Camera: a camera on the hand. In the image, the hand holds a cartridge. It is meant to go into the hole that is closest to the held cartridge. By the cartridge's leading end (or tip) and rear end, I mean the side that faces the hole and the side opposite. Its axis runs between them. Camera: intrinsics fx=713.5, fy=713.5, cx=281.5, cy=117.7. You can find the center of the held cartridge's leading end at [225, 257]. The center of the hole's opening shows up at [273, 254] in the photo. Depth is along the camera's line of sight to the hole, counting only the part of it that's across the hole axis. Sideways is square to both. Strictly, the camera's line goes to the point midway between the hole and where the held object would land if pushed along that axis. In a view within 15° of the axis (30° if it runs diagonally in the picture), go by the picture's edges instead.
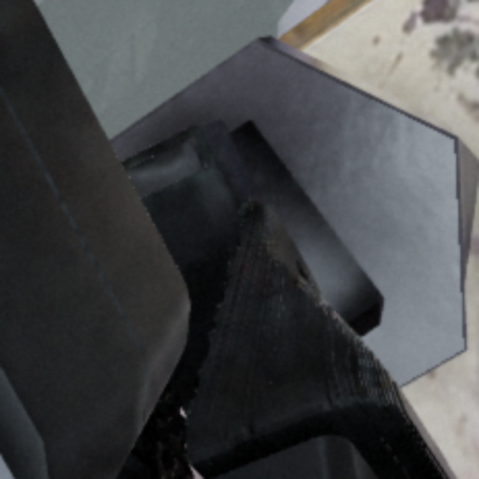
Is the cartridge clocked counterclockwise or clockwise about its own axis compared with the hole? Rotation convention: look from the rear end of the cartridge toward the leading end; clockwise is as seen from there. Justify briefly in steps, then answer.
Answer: Across its leading end, its midline runs from [171, 143] to [279, 371]
Matched to the hole, that would run from [157, 151] to [294, 363]
So it's rolled about 8° clockwise
Answer: clockwise

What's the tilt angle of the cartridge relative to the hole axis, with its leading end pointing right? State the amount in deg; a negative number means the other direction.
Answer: +5

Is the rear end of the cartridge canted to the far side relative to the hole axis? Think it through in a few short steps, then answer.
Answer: Leading end at [225, 257]
20 mm back along its center line: [201, 282]
If it were straight, that would be at [206, 290]
The difference has a component of 4.8 px to the near side
At about 4.8 px/mm, that's 4.8 / 4.8 = 1.0 mm
Its rear end leans asin(1.0 / 20) = 3° that way, so its leading end points to the far side
Answer: no

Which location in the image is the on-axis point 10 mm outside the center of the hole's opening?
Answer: [267, 268]

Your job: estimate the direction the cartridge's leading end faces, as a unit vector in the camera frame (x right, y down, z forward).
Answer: [0.16, -0.06, 0.99]

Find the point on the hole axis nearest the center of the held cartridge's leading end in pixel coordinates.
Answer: [268, 266]

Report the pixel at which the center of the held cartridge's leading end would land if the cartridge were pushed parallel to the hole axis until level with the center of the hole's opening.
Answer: [231, 245]
